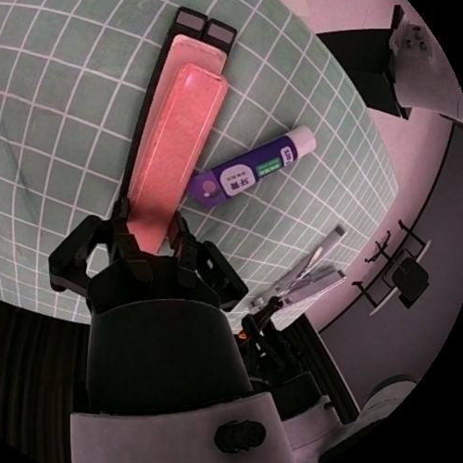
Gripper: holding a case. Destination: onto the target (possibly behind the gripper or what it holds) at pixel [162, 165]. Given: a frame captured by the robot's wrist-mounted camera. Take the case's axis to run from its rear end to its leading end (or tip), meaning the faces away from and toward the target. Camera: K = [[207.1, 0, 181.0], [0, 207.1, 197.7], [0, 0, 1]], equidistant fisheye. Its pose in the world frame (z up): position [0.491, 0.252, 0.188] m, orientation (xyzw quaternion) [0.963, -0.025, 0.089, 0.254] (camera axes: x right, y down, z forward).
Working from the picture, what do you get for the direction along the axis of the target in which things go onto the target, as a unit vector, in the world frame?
[0.00, 0.00, -1.00]

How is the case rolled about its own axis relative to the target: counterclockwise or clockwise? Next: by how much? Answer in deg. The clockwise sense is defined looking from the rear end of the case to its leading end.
4° clockwise

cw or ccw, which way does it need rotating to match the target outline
ccw

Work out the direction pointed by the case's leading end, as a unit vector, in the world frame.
[0.01, -0.03, -1.00]

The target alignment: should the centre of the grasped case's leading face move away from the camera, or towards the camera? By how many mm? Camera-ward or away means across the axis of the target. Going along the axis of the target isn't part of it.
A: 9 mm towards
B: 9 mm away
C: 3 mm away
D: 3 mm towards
D

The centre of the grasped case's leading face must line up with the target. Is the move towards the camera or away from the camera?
Towards

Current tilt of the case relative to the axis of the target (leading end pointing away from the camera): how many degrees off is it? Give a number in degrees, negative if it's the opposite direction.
+2

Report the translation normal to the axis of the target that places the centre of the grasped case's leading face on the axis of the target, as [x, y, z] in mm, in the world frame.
[-1.2, 2.6, 0.0]

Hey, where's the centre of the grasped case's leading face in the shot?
(163, 169)

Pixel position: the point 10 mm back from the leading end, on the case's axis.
(165, 173)

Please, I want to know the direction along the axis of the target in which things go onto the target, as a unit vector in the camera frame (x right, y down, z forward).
[-0.18, -0.48, 0.86]

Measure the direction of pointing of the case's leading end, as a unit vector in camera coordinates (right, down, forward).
[-0.18, -0.46, 0.87]

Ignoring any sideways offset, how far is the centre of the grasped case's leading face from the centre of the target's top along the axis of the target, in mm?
Can't tell exactly from this far: roughly 0 to 14 mm. A closer look would settle it.

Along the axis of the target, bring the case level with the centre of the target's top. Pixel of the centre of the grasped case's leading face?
(163, 167)
